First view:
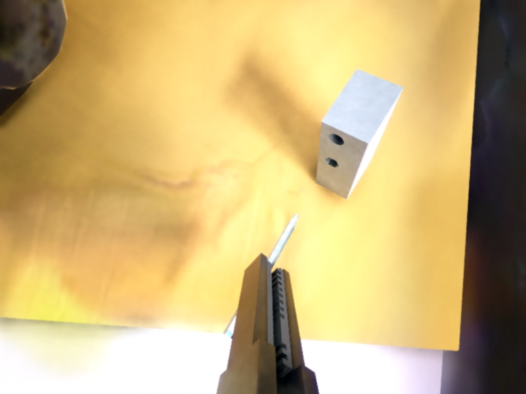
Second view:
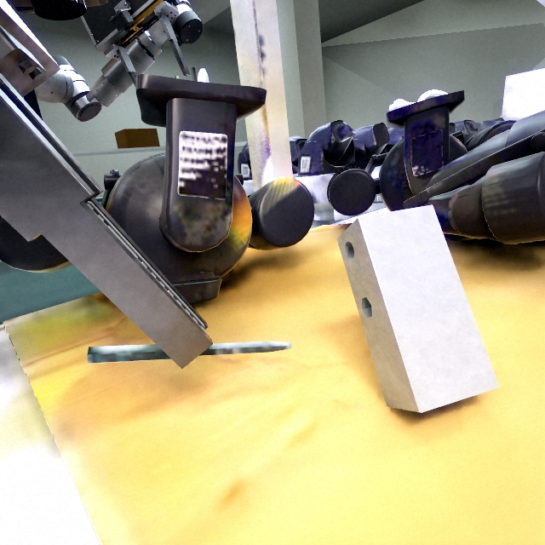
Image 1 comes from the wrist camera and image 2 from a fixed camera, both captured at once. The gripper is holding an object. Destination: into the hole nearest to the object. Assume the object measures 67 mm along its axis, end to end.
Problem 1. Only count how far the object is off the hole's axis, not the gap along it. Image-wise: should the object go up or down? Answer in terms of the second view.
Up
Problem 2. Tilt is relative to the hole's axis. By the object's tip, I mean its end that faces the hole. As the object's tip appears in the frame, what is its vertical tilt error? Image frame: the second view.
Tip tilted down
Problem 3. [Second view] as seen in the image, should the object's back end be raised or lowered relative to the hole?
it should be lowered.
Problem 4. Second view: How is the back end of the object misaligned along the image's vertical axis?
Tilted up
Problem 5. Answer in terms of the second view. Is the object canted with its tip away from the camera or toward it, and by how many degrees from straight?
Tip away from the camera, 5°
